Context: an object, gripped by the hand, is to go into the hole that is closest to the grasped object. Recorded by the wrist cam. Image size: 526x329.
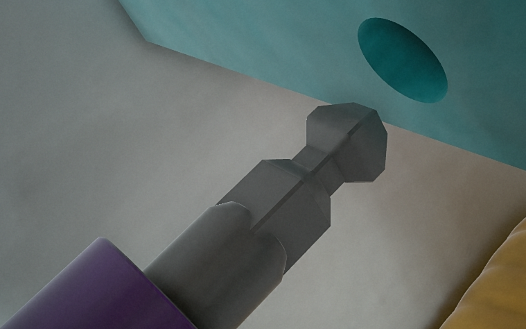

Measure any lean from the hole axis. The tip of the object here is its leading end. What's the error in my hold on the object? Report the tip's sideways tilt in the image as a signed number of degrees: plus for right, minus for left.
2°

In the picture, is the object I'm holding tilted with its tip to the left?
No

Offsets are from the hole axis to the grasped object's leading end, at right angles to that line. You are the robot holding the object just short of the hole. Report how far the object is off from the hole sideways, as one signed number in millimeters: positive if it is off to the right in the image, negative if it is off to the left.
+2 mm

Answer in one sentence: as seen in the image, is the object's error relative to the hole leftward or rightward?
Its error is rightward.
